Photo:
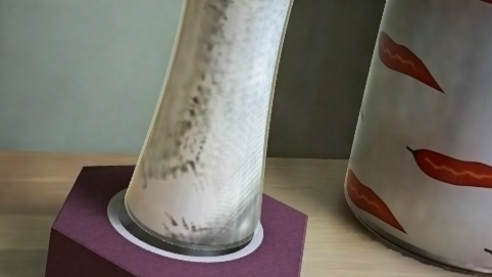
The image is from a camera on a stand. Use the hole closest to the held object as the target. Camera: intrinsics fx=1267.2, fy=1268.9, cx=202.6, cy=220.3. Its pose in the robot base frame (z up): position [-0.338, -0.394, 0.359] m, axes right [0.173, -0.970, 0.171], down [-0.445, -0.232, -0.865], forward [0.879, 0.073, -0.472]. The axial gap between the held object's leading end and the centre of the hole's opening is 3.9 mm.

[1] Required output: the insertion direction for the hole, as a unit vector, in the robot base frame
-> [0.00, 0.00, -1.00]
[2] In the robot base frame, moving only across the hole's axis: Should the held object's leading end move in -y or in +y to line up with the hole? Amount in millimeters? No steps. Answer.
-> 2 mm +y
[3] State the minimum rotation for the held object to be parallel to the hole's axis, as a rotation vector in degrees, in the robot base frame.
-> [-1, 3, 0]
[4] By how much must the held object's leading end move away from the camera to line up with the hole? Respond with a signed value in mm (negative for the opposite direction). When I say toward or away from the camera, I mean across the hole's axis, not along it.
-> -1
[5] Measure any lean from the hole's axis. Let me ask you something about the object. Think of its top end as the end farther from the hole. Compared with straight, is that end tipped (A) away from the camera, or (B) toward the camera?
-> B
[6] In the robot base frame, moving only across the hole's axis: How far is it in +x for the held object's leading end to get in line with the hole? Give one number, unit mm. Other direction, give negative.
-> -1
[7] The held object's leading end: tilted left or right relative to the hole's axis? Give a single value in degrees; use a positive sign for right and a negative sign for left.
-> -1
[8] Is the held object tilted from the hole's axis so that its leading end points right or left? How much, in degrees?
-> 1° left
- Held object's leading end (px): (192, 212)
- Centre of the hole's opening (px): (185, 220)
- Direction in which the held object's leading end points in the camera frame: [-0.19, 0.83, 0.52]
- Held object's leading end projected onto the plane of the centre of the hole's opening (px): (190, 219)
